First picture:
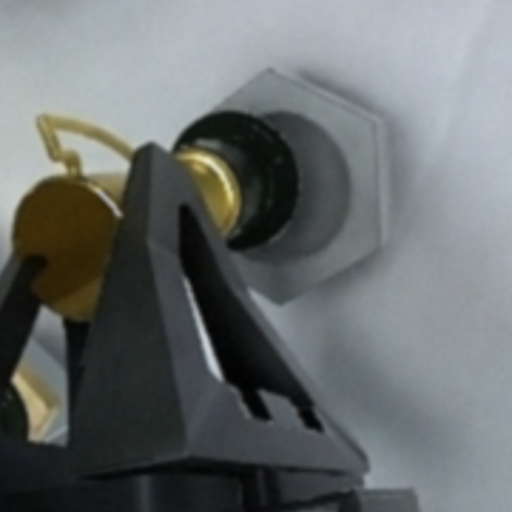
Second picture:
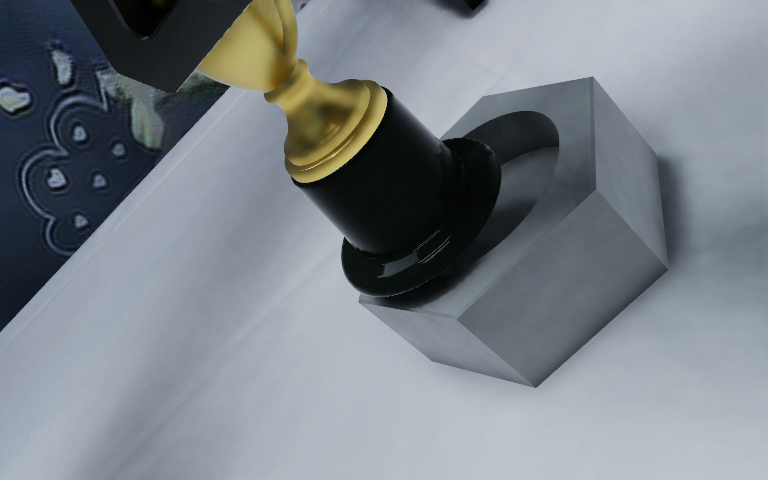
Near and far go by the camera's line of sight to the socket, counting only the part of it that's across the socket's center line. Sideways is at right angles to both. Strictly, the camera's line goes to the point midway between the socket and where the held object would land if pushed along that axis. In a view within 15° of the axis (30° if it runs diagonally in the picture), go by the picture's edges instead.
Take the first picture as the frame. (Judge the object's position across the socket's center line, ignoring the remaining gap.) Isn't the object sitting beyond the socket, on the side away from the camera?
Yes
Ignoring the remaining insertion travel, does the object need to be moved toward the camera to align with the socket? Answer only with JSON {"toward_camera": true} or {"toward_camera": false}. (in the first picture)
{"toward_camera": true}
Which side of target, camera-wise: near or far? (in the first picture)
Far.
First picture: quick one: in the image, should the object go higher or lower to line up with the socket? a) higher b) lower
b
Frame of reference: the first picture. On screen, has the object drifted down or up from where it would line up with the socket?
Up
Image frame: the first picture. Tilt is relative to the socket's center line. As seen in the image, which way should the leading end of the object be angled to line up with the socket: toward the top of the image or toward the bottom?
bottom
